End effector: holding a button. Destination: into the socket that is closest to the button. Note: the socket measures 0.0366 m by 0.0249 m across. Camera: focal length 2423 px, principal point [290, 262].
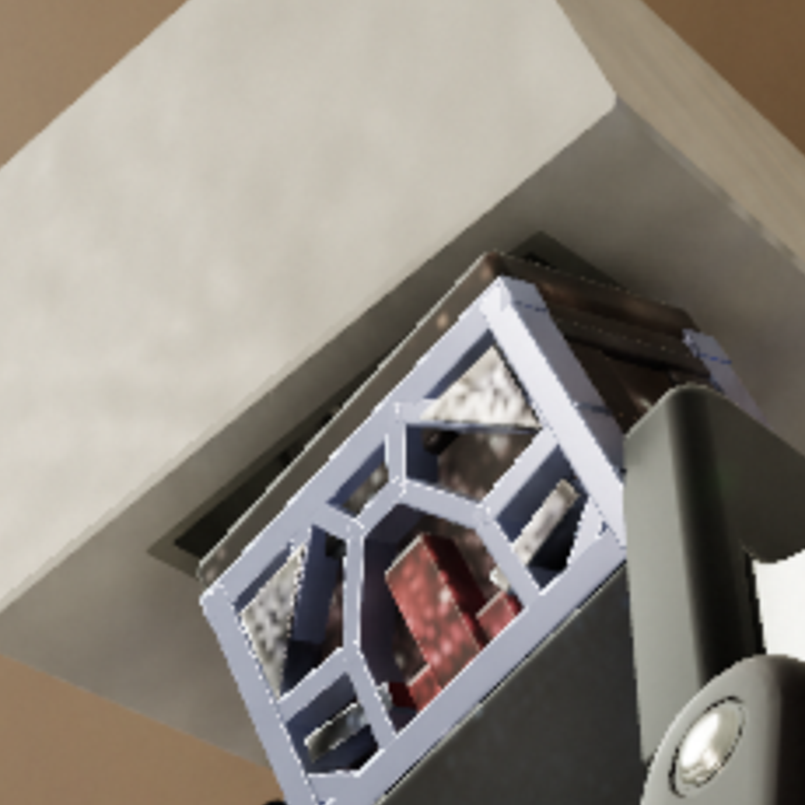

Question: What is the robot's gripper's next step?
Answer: Swing the button's rear end 3° to the left and 4° nearer to the camera, pivoting on its leading end. Twist it 11° clockwise, as seen from its rear end. Move the button 7.9 mm further from the camera. Then guide it straight in.
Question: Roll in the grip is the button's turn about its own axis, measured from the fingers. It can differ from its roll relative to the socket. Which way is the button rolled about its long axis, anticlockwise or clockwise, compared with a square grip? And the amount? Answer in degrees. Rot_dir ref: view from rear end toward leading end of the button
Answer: Clockwise, 1°
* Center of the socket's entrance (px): [443, 455]
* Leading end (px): [436, 436]
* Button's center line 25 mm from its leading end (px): [592, 710]
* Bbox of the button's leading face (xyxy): [185, 235, 686, 606]
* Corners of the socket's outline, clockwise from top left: [167, 542], [538, 241], [708, 372], [360, 641]
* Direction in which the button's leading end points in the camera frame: [-0.38, -0.69, 0.61]
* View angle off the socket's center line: 54°
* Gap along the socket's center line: 3.9 mm
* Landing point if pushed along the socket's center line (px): [418, 397]
